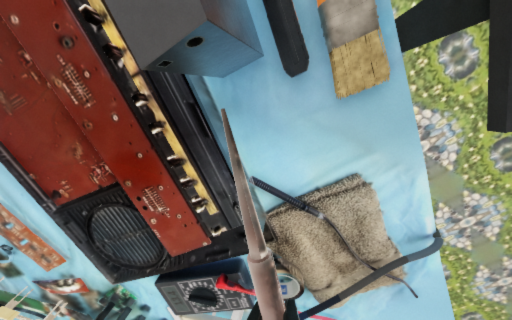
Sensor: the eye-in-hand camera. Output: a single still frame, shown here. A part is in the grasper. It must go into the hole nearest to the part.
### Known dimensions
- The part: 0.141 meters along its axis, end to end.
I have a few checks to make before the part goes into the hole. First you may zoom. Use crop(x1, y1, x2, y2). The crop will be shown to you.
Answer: crop(110, 30, 290, 210)
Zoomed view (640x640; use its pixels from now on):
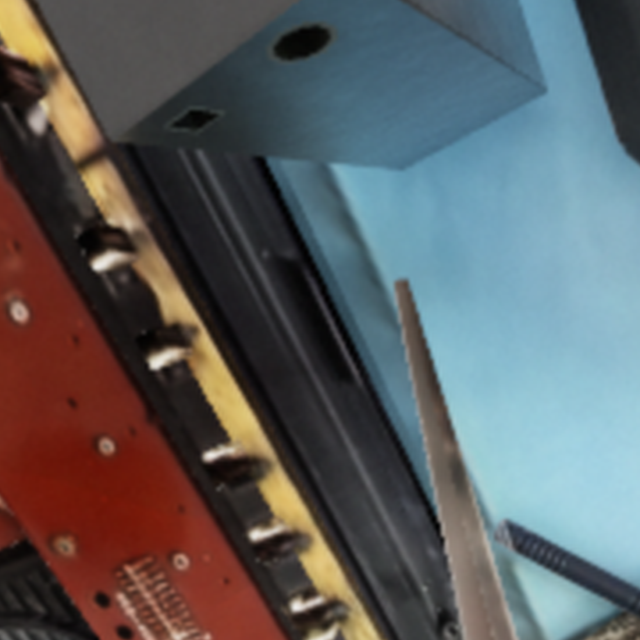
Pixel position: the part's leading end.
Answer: [400, 281]
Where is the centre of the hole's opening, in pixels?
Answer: [302, 43]
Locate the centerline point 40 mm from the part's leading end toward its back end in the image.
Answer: [476, 582]
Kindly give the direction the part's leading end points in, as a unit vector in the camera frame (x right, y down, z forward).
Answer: [-0.23, -0.97, -0.08]
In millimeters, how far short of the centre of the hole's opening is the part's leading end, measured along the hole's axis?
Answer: 28.2 mm
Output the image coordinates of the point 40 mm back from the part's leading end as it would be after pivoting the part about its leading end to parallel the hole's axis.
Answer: [514, 550]
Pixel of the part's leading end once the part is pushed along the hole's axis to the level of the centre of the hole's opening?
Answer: [297, 36]
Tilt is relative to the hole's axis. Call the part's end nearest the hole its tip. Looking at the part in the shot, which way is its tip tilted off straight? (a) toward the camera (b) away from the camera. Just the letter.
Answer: b
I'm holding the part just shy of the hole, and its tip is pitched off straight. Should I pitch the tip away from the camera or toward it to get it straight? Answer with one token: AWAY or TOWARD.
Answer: TOWARD
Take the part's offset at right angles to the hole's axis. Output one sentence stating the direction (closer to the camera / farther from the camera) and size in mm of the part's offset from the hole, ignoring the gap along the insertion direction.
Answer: The part is 1.8 mm closer to the camera.
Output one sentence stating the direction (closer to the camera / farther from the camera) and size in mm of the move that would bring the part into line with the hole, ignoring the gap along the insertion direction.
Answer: Move it 1.8 mm farther from the camera.
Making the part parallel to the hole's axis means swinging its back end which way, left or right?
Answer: right
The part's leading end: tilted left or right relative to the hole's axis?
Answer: right
